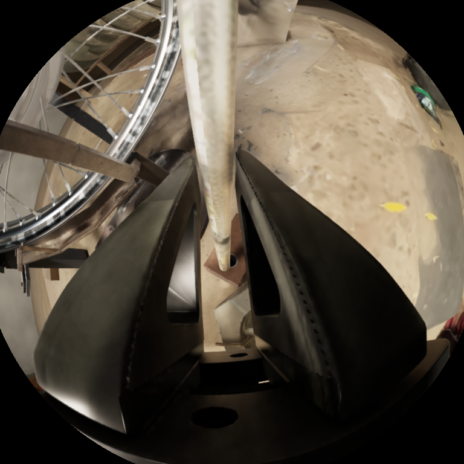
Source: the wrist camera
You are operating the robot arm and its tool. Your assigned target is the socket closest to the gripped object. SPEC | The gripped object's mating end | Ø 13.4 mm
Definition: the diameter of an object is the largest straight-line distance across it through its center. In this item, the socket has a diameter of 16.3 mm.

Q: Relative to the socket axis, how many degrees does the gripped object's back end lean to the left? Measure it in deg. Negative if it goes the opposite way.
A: -0.5
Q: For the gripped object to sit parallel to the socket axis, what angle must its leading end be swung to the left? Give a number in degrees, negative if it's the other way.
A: -0.5
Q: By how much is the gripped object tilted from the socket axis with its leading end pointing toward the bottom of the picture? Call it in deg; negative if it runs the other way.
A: -0.6
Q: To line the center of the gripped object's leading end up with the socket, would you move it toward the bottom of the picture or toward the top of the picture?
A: Up
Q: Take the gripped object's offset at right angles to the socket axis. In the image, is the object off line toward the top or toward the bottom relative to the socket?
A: Toward the bottom
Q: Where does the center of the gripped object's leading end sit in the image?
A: (224, 266)
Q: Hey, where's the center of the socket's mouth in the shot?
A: (230, 260)
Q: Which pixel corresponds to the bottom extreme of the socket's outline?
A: (230, 266)
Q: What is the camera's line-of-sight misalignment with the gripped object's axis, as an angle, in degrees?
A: 13.0
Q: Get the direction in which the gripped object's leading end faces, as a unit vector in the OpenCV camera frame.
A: [-0.02, 0.41, 0.91]
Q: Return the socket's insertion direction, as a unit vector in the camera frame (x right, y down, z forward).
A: [-0.01, 0.42, 0.91]
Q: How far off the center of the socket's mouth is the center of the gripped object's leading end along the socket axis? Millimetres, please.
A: Hard to tell at this size: about 0 to 20 mm. A closer look would settle it.
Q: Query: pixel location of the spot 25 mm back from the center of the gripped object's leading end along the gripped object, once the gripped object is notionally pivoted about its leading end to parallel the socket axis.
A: (224, 260)
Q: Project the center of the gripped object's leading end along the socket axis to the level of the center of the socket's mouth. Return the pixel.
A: (224, 266)
